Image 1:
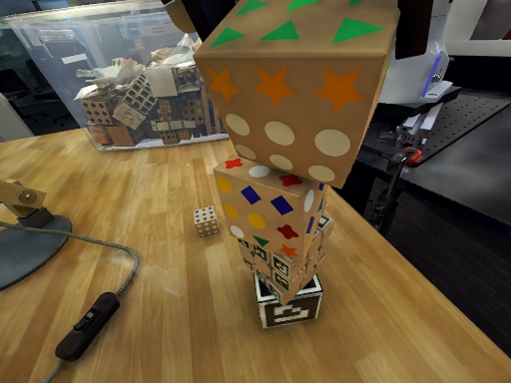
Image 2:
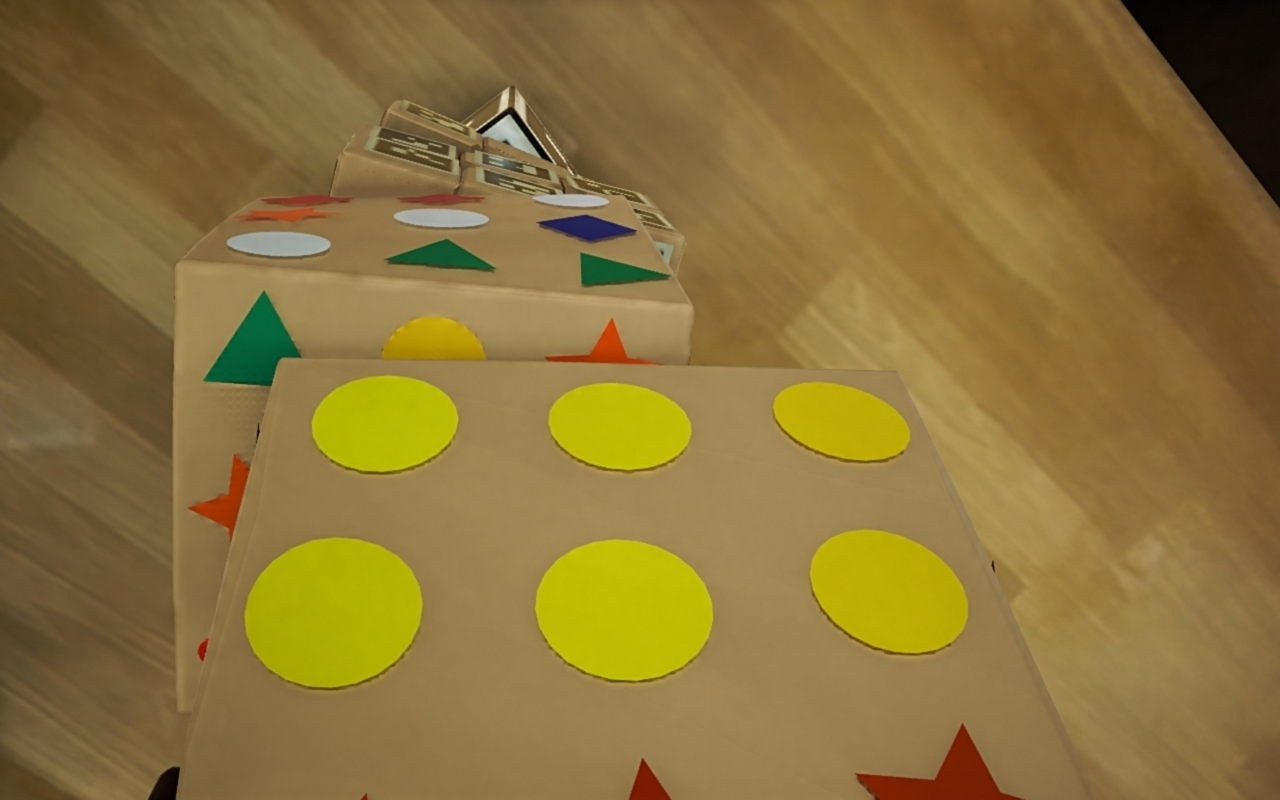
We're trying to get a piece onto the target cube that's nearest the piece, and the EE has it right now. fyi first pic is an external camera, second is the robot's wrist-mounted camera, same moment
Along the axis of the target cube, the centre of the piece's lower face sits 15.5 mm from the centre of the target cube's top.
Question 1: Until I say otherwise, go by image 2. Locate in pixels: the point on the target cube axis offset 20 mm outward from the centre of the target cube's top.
x=408, y=612

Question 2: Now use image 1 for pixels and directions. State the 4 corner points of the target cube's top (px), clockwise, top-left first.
x=211, y=167, x=262, y=131, x=338, y=145, x=299, y=195

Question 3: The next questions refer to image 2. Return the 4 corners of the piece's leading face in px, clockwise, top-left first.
x=274, y=347, x=903, y=359, x=775, y=704, x=311, y=723

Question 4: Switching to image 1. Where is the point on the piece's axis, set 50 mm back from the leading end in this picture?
x=304, y=24

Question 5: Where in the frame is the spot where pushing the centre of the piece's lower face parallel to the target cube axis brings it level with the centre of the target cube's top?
x=304, y=158

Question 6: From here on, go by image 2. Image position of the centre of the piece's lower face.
x=575, y=561

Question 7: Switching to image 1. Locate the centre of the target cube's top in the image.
x=276, y=155

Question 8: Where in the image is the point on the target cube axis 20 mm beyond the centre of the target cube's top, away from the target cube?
x=275, y=123

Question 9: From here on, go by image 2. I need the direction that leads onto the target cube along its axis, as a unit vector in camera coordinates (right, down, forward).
[-0.10, -0.34, 0.94]

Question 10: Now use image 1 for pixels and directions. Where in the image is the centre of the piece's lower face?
x=306, y=132

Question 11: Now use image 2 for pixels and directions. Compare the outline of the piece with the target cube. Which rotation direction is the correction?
Clockwise

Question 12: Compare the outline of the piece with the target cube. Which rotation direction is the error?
Counterclockwise

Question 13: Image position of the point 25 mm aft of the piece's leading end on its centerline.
x=601, y=781

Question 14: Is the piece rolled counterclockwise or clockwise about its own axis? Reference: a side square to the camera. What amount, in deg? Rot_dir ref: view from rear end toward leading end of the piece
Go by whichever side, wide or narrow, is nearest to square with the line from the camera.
clockwise, 10°

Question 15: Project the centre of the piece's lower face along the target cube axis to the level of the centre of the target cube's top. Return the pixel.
x=569, y=498

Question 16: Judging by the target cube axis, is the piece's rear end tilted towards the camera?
no

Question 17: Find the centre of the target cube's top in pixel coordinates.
x=424, y=523

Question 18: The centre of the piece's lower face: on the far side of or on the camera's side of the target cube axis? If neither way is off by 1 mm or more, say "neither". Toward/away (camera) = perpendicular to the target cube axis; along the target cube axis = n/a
camera's side

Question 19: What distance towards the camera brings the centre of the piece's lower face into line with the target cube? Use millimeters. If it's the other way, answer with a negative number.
-4

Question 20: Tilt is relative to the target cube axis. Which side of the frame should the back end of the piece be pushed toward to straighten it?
Left

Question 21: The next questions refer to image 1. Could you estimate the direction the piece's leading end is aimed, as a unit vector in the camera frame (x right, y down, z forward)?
[0.22, 0.50, 0.84]
